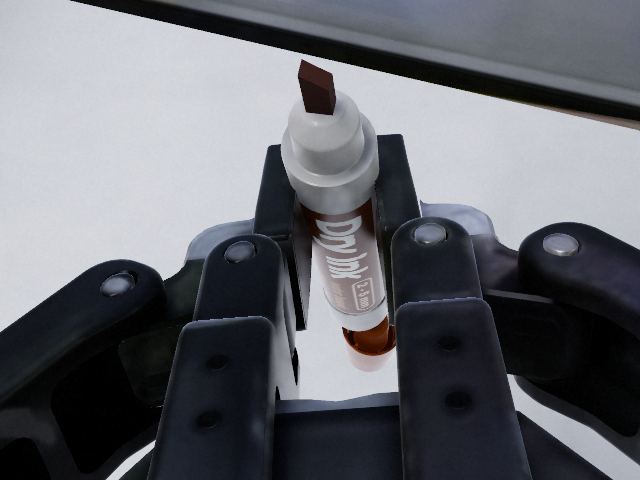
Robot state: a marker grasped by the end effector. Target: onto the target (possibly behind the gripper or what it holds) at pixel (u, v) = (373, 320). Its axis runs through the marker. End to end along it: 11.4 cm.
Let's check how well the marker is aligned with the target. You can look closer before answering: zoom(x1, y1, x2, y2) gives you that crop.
zoom(300, 220, 430, 350)
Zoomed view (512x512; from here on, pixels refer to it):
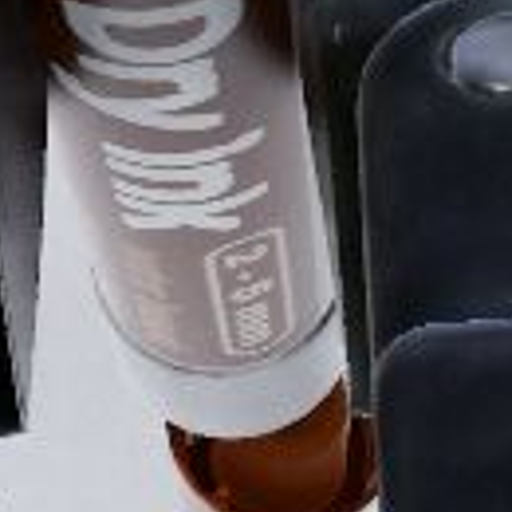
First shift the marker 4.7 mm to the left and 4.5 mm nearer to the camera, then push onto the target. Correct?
No. That move goes the wrong way. Swing the marker's top 5 degrees to the right and 5 degrees further from the camera, pivoting on its lower end. Shift the marker 4.7 mm to the right and 4.5 mm nearer to the camera. Then push it straight on.
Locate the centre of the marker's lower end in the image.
(232, 322)
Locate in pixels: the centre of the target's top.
(288, 394)
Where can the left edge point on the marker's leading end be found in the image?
(113, 309)
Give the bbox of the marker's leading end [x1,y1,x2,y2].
[112, 208, 353, 439]
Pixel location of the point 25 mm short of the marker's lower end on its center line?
(211, 208)
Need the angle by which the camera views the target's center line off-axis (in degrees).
20
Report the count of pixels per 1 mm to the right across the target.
13.6
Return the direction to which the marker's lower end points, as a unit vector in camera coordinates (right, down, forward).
[0.11, 0.38, 0.92]
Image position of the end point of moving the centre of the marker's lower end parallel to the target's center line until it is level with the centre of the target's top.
(231, 330)
